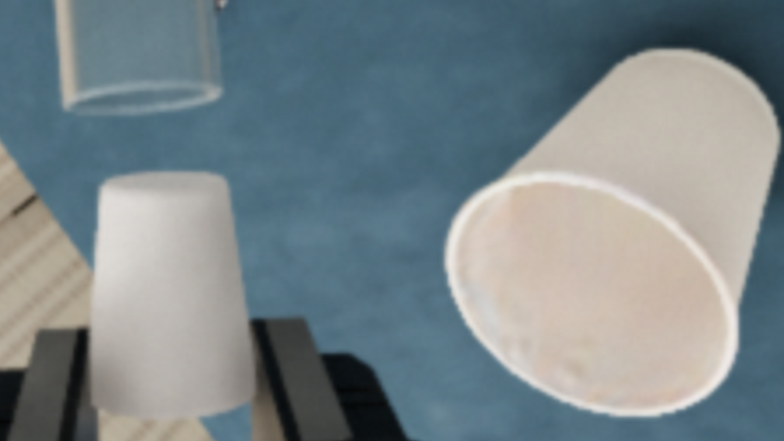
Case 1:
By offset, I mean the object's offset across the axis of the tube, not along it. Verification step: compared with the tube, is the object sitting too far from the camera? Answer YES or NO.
NO
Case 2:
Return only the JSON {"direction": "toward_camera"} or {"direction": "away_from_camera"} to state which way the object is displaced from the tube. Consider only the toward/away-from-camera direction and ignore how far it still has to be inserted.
{"direction": "toward_camera"}
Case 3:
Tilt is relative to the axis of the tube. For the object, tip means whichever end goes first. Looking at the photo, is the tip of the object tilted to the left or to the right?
To the right.
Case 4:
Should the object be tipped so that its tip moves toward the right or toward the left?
Its tip should move toward the left.
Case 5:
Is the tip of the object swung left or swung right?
It's swung right.
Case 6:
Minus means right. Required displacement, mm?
2 mm
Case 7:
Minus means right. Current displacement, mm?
-2 mm
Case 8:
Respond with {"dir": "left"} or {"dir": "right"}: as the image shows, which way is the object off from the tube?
{"dir": "right"}
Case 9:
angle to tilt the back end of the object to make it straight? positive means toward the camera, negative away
+13°
